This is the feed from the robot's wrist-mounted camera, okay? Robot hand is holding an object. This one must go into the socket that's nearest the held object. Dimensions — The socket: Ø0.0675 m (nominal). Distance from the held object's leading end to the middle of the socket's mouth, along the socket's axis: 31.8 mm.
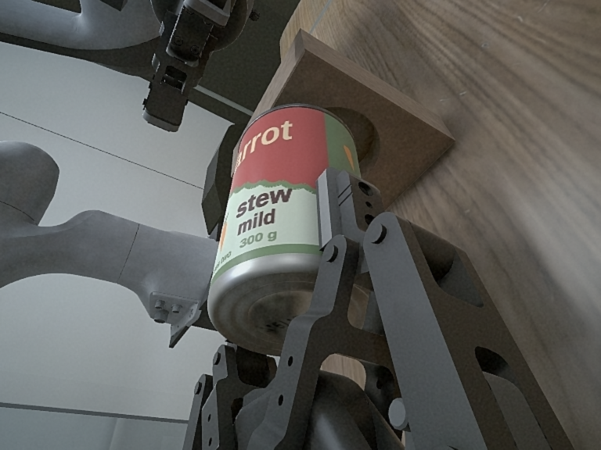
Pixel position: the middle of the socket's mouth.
(329, 154)

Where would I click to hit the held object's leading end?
(297, 158)

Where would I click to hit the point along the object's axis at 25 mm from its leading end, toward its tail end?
(297, 186)

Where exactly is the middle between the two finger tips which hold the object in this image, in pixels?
(294, 236)

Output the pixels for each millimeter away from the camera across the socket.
1.2

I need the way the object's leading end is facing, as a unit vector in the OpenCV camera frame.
[0.00, -0.71, 0.70]

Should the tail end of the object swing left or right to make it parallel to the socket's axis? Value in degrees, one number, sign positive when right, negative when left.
4

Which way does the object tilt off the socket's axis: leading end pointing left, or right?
right

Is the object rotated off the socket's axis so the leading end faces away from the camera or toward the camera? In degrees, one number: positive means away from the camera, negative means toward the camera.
1

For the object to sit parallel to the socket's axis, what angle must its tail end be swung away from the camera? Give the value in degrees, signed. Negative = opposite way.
1

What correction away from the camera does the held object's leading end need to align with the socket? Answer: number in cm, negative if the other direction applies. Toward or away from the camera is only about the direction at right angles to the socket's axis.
2.39

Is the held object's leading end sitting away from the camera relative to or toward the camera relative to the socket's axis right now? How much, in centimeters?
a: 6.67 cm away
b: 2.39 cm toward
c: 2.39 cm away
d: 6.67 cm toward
b
